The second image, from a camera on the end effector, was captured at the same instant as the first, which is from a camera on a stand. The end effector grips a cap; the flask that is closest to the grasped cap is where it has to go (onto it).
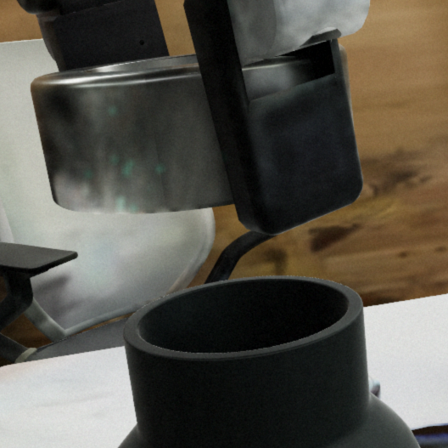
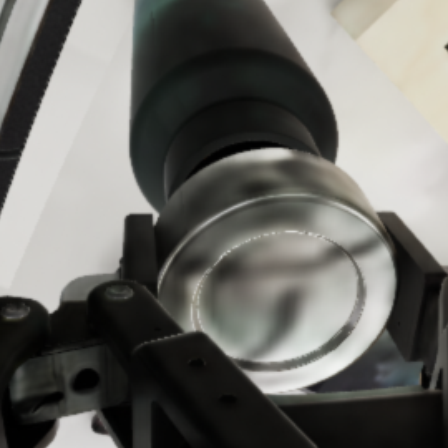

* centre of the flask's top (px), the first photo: [244, 311]
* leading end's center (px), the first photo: [208, 177]
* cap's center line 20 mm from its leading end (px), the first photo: [192, 69]
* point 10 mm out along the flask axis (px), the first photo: [238, 264]
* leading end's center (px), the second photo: [264, 252]
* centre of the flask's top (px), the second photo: [251, 208]
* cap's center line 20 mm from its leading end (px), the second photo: [279, 301]
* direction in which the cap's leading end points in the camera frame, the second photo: [-0.07, -0.51, 0.86]
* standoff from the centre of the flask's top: 28.7 mm
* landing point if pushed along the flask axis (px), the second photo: [248, 193]
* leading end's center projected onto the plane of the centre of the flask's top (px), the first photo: [226, 319]

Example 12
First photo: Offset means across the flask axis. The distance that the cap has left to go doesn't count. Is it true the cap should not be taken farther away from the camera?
No

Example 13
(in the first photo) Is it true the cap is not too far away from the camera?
Yes

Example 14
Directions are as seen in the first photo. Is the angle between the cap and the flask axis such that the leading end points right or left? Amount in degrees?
right, 2 deg

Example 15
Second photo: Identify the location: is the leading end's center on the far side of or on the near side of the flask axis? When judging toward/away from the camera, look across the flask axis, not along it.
near side

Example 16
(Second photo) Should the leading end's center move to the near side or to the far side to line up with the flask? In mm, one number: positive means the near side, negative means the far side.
-5.2

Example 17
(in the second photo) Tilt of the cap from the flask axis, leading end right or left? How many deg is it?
left, 1 deg
